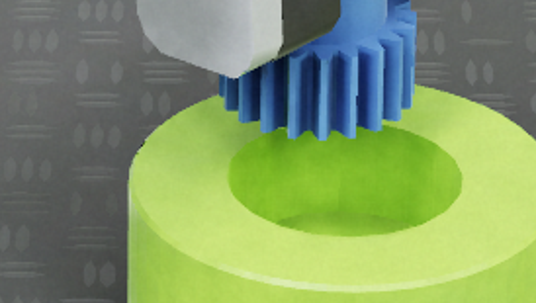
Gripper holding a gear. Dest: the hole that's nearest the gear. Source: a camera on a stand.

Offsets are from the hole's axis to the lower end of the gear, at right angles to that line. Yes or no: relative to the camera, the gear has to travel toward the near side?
Yes
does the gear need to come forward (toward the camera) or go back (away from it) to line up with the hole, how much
forward, 7.8 mm
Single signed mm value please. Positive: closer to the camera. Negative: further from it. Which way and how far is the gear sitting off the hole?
-7.8
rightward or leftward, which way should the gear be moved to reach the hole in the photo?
rightward
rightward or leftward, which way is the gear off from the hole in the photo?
leftward
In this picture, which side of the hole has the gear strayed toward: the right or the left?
It has strayed toward the left.
